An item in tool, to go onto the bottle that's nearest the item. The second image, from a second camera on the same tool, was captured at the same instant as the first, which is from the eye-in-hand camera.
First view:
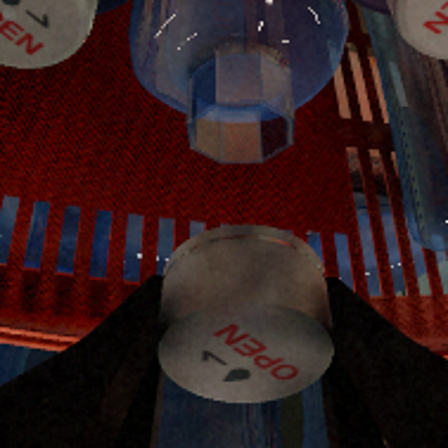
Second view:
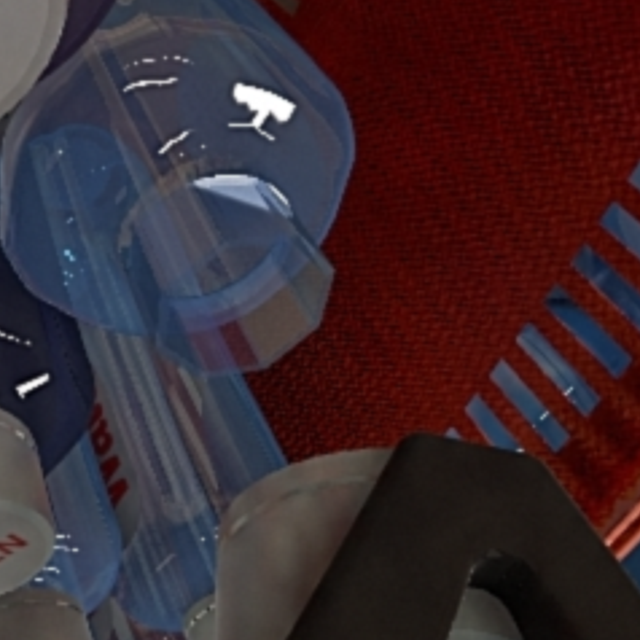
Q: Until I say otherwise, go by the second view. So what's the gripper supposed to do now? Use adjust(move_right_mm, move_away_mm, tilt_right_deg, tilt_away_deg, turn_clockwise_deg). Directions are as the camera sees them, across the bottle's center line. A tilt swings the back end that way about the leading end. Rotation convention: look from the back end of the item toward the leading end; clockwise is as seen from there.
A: adjust(0.6, -0.4, 20, 11, 0)

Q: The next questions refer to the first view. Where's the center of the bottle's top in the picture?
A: x=241, y=134

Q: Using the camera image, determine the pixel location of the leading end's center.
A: x=243, y=283

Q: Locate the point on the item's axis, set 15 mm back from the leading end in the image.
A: x=245, y=341

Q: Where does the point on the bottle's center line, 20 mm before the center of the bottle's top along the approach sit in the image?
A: x=243, y=208

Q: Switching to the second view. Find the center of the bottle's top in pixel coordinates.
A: x=245, y=310

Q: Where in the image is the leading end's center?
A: x=366, y=538

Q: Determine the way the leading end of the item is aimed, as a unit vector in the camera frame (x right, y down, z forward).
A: [-0.07, -0.61, 0.79]

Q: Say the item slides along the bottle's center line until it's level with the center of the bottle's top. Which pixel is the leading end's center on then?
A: x=242, y=314

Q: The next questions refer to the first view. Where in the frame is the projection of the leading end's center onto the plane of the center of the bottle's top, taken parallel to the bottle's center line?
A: x=238, y=133
